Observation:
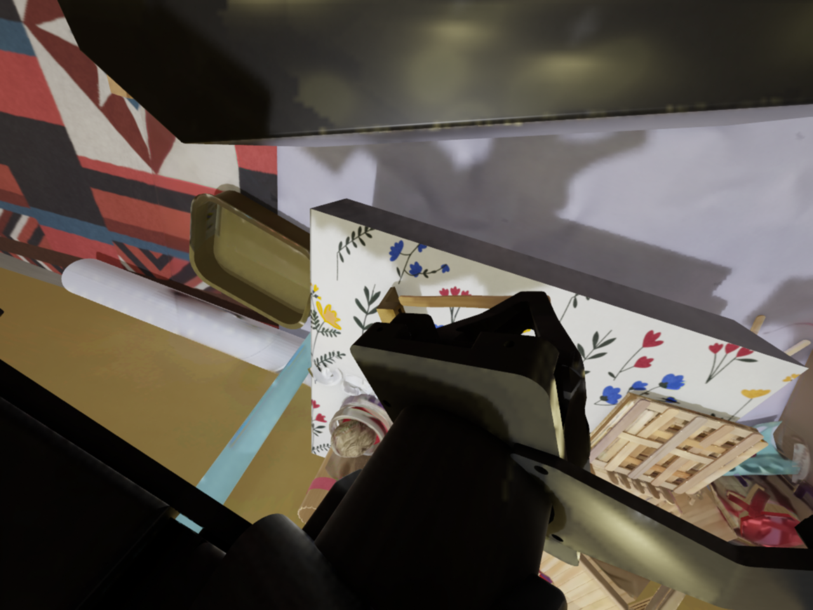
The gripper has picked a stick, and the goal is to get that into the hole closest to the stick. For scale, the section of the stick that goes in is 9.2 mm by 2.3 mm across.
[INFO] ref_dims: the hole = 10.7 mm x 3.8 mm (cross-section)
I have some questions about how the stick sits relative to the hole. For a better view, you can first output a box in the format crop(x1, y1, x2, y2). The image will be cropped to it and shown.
crop(350, 240, 450, 340)
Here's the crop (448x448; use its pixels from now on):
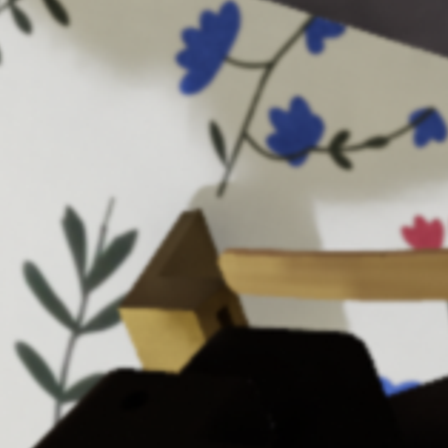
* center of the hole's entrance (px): (229, 331)
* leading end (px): (225, 271)
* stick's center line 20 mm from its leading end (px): (312, 272)
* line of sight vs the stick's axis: 49°
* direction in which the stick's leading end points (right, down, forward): [-0.77, -0.02, 0.64]
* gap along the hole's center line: 13.3 mm
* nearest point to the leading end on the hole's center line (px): (280, 334)
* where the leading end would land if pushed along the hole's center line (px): (173, 271)
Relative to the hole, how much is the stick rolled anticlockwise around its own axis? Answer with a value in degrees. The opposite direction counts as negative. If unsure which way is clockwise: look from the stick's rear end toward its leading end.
5
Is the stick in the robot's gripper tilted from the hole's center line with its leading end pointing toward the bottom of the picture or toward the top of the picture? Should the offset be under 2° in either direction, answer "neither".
neither
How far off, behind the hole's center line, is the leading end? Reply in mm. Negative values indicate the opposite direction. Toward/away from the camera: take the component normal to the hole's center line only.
-16.8
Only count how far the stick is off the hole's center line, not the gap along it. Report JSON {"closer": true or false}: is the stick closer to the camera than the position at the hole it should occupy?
{"closer": true}
